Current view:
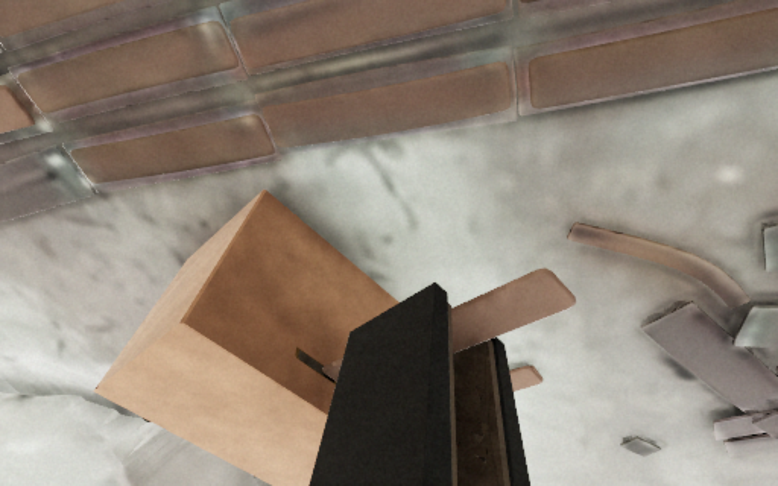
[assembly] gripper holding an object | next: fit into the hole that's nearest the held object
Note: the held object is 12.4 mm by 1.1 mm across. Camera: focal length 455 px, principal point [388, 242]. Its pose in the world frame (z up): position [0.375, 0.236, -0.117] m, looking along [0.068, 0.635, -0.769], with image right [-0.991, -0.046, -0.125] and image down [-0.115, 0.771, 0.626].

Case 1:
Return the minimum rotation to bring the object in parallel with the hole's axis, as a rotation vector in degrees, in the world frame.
[2, -2, 1]

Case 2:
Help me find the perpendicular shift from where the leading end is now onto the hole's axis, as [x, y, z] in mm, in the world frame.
[3.9, -3.8, -2.1]

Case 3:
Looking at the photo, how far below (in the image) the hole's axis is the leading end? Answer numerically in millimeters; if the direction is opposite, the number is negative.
+6

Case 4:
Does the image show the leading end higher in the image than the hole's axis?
no

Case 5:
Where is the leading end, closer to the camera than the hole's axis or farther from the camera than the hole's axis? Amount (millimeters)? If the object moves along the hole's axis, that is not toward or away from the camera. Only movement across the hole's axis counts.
2 mm farther

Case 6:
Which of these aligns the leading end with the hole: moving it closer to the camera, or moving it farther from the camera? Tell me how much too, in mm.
2 mm closer

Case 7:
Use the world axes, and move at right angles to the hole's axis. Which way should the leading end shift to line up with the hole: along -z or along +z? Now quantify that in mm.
2 mm -z

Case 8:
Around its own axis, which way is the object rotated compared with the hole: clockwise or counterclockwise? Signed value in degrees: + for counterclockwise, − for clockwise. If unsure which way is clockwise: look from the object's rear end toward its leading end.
+1

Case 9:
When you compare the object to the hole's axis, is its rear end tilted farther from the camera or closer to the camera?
closer

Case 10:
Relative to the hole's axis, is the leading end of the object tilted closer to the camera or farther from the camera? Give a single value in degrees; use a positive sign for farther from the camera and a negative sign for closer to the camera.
+2

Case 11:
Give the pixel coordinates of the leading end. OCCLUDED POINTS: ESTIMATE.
[336, 381]

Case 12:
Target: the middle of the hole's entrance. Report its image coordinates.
[317, 367]

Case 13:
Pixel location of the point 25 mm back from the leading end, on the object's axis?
[405, 352]

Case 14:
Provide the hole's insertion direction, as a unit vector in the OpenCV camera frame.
[-0.72, 0.48, 0.50]

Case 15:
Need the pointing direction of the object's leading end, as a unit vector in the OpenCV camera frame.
[-0.72, 0.44, 0.54]

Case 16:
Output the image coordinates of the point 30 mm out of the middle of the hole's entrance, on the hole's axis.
[399, 323]

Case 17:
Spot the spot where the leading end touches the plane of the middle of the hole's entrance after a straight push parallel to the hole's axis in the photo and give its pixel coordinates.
[330, 383]

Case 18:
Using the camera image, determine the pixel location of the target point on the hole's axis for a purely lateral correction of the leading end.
[323, 364]
